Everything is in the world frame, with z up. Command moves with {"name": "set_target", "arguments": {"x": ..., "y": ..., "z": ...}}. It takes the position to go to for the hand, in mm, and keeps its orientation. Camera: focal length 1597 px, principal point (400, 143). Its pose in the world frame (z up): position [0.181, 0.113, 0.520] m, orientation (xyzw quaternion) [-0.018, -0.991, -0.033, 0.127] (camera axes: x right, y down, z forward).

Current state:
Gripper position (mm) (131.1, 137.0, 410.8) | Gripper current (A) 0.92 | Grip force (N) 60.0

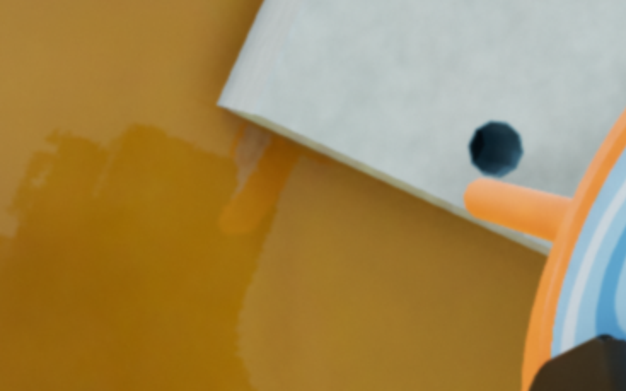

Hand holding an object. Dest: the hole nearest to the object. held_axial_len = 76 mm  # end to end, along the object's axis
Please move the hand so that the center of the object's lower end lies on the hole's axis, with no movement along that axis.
{"name": "set_target", "arguments": {"x": 125.9, "y": 132.4, "z": 410.8}}
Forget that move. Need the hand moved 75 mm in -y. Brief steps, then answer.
Now at (131.1, 137.0, 410.8)
Move by (0.0, -75.0, 0.0)
x: 131.1 + 0.0 = 131.1
y: 137.0 - 75.0 = 62.0
z: 410.8 + 0.0 = 410.8
=> {"name": "set_target", "arguments": {"x": 131.1, "y": 62.0, "z": 410.8}}
